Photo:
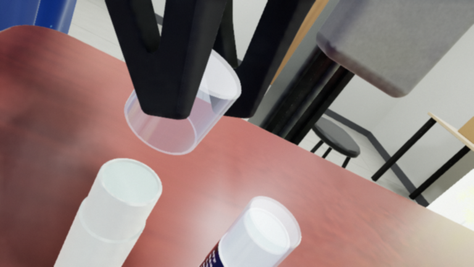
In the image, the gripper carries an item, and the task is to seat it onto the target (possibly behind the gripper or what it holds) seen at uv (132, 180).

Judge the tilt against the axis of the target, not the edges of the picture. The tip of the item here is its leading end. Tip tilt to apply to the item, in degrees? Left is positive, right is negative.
-7°
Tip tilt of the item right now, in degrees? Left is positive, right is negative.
+7°
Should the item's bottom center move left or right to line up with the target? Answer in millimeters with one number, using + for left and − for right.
+0.4
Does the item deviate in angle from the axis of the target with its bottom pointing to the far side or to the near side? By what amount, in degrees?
7° to the far side
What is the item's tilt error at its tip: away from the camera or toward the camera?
The tip is off by 7° away from the camera.
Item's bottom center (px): (163,123)
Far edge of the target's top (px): (141,161)
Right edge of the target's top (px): (161,193)
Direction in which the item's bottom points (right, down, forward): [-0.59, 0.63, 0.50]
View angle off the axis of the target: 48°
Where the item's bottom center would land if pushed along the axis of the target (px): (133,180)
